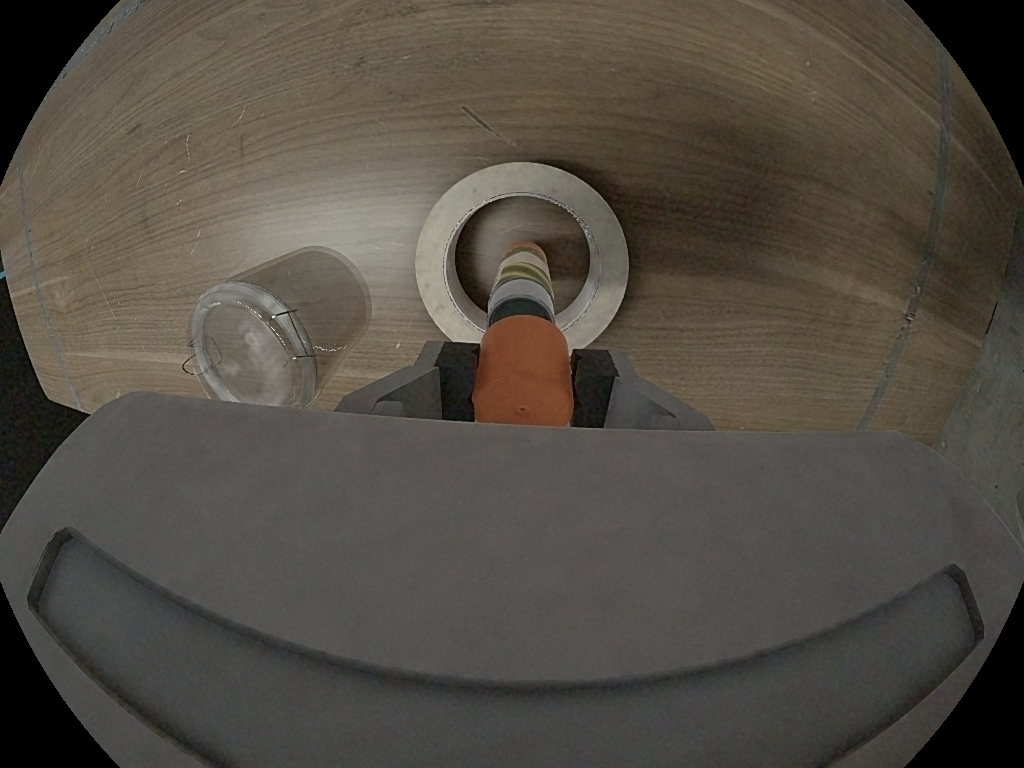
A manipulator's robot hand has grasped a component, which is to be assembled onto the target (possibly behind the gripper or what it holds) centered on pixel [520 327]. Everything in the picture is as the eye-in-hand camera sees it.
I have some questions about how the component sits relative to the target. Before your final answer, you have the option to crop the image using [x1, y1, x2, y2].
[410, 240, 630, 460]
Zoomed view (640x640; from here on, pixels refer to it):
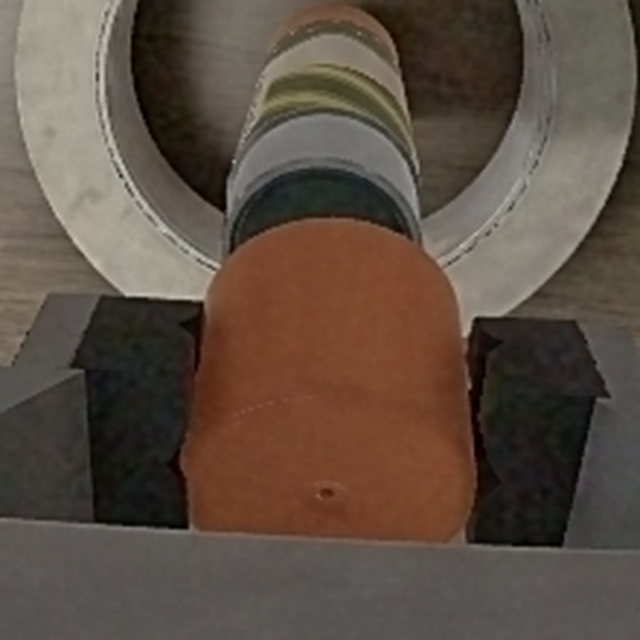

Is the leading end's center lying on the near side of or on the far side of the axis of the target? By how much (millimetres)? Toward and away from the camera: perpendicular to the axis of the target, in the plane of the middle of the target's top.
0 mm

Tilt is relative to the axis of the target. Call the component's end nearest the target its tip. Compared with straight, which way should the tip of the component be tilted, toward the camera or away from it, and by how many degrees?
Away from the camera, 12.3°

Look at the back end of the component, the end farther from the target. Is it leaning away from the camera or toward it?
Away
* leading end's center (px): (331, 324)
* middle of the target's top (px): (321, 255)
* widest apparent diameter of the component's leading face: 257 px
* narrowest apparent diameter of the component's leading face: 199 px
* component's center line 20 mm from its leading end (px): (327, 464)
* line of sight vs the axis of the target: 23.1°
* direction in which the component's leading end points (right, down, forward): [0.04, -0.69, 0.72]
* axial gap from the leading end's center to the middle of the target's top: 19 mm
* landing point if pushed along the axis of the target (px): (333, 253)
